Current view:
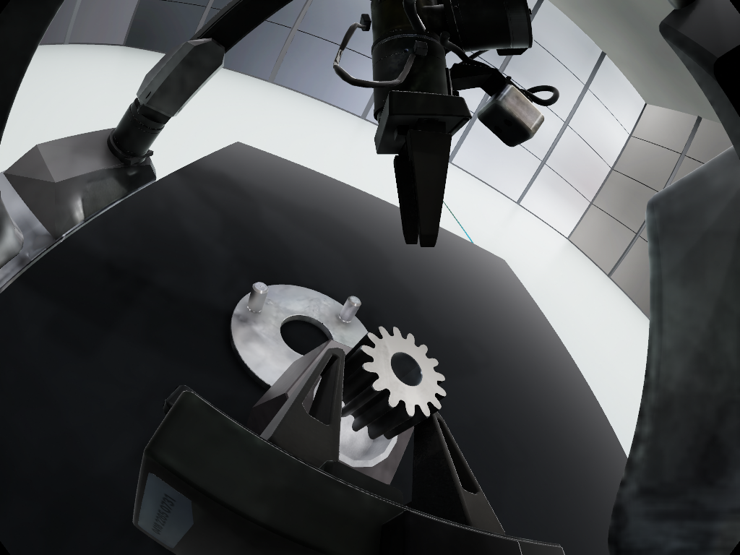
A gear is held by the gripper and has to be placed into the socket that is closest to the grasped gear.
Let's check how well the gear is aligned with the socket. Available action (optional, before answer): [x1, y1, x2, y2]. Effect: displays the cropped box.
[260, 300, 490, 530]
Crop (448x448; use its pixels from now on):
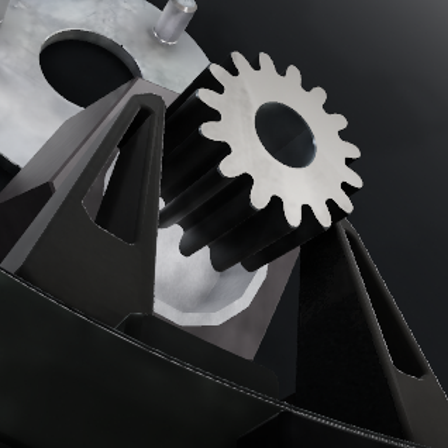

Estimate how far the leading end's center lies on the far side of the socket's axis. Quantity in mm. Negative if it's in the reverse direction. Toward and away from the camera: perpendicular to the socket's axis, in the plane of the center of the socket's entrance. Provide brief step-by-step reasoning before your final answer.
Leading end at (218, 188), socket at (194, 221)
Gap along the axis ≈ 14.2 mm
Pushed straight in, it lands at (179, 201)
Its miss has a component of 7.3 px to the near side
Scale that way ≈ 3.11 px/mm
Offset = 7.3 / 3.11 = 2.3 mm
Final answer: -2.3

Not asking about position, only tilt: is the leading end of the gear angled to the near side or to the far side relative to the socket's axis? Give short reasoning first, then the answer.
Leading end at (218, 188)
20 mm back along its center line: (270, 147)
If it were straight, that would be at (281, 164)
The difference has a component of 3.1 px to the near side
At about 3.14 px/mm, that's 3.1 / 3.14 = 1.0 mm
Its back end leans asin(1.0 / 20) = 3° that way, so its leading end points to the far side
Final answer: Far side

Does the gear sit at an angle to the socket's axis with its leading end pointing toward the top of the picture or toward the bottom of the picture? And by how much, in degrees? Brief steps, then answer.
Leading end at (218, 188)
20 mm back along its center line: (270, 147)
If it were straight, that would be at (281, 164)
The difference has a component of 20.1 px toward the top of the picture
At about 4.78 px/mm, that's 20.1 / 4.78 = 4.2 mm
Its back end leans asin(4.2 / 20) = 12° that way, so its leading end points toward the bottom of the picture
Final answer: Down, 12 deg
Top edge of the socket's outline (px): (165, 133)
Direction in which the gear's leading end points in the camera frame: [-0.53, 0.66, 0.53]
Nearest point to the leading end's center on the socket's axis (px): (233, 209)
